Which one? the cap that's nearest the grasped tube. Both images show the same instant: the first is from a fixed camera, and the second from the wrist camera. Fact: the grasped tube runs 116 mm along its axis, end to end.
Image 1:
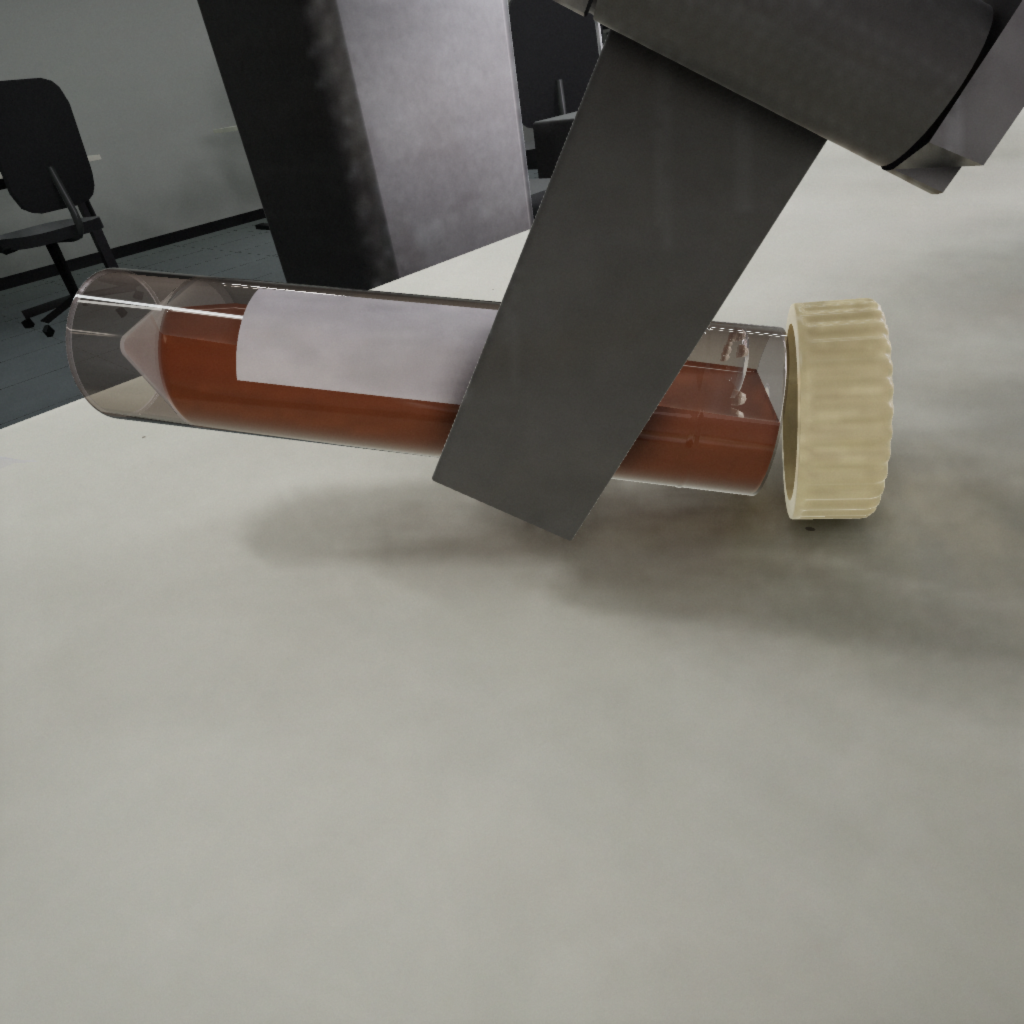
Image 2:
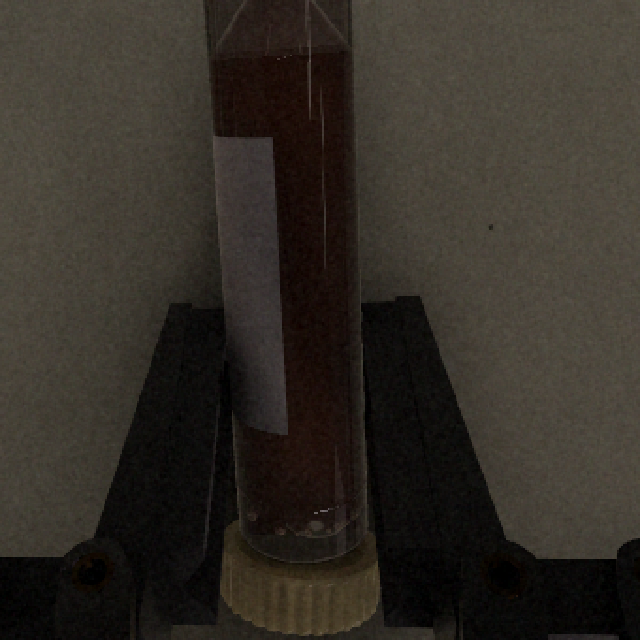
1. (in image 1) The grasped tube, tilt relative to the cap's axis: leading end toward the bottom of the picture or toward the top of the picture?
Down
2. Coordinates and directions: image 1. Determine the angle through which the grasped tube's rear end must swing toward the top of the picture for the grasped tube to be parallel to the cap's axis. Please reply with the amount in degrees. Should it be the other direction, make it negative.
-9
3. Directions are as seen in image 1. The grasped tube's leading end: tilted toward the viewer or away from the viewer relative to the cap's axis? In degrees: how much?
Away, 9°
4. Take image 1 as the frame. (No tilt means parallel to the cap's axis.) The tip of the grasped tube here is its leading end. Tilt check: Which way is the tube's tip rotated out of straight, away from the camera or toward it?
The tip is rotated 9° away from the camera.
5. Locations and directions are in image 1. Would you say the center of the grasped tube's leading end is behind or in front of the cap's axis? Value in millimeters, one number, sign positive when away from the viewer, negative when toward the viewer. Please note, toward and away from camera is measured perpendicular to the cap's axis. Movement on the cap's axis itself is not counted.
0
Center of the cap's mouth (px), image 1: (790, 413)
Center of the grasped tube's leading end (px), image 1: (764, 413)
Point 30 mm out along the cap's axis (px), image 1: (605, 420)
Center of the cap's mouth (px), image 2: (300, 541)
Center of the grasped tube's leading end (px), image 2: (303, 523)
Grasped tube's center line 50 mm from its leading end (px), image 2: (292, 303)
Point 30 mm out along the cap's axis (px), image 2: (304, 403)
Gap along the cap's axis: 4 mm
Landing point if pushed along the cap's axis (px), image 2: (302, 541)
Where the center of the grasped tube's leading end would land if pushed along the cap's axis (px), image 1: (789, 412)
